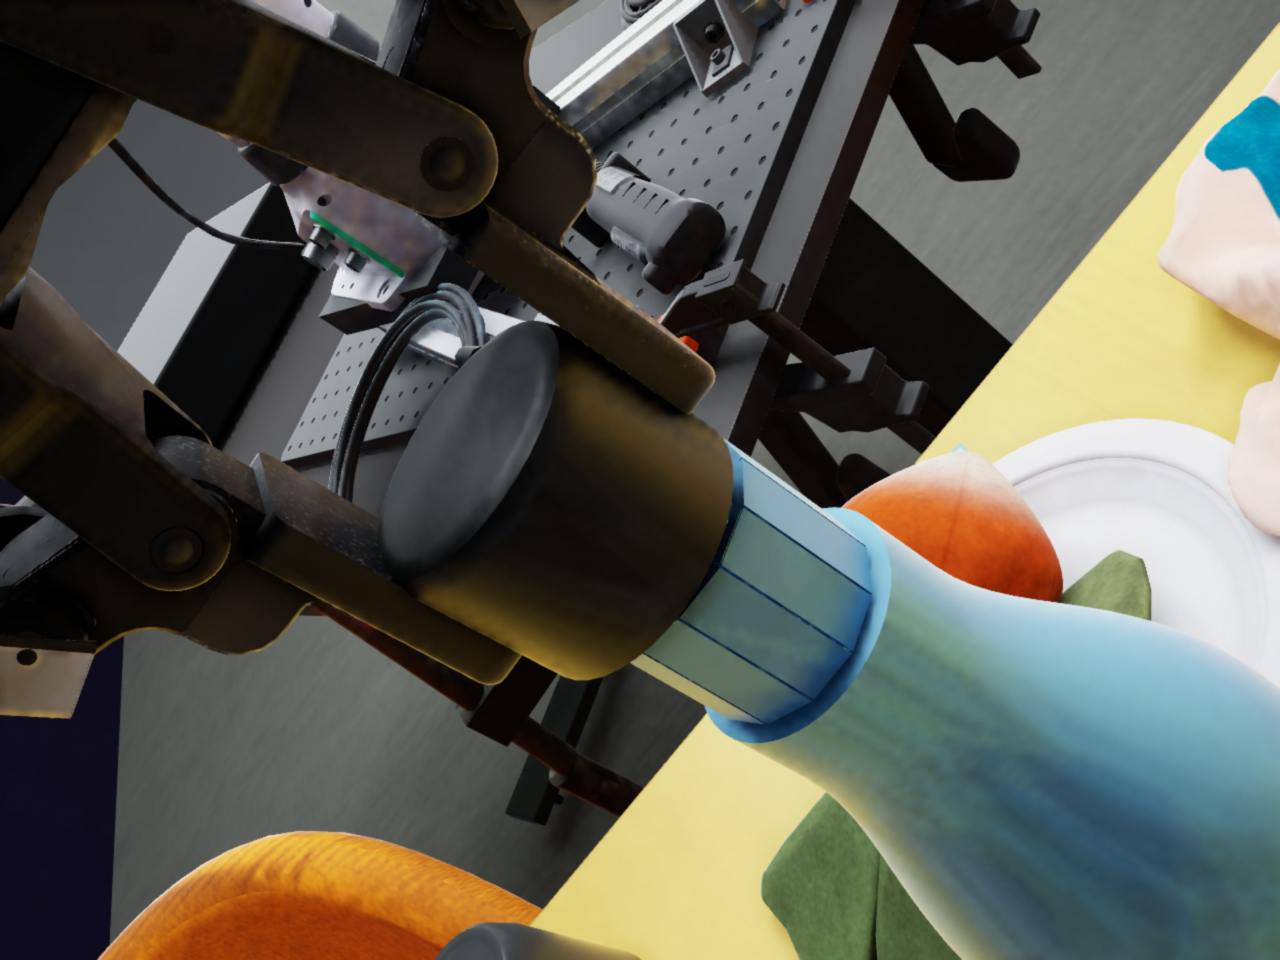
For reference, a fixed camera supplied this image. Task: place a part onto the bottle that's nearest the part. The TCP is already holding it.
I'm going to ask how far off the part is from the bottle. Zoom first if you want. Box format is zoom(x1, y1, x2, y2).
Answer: zoom(360, 410, 820, 870)
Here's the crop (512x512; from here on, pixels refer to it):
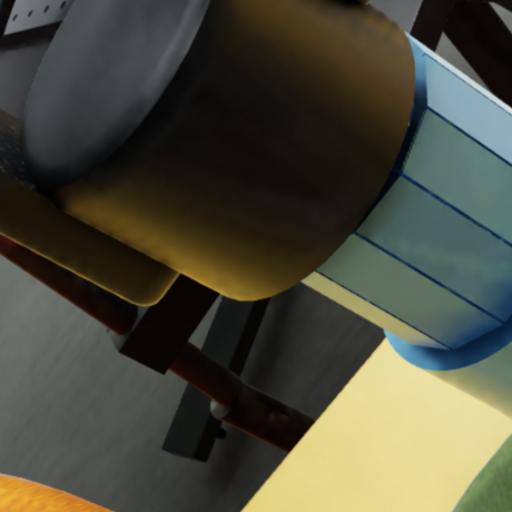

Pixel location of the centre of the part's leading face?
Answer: x=301, y=152

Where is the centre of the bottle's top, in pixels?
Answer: x=330, y=142

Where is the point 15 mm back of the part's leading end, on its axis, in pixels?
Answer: x=203, y=91

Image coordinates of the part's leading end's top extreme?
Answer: x=387, y=16

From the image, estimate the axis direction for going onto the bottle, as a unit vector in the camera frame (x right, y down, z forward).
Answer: [0.72, 0.48, 0.49]

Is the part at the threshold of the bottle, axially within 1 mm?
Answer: No

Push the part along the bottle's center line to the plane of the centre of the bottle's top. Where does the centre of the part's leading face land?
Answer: x=323, y=165

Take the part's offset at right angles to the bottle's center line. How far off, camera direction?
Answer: 1.5 mm too close to the camera.

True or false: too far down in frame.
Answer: True

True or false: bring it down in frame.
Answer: False

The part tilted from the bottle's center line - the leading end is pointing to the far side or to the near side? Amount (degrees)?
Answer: 0 degrees
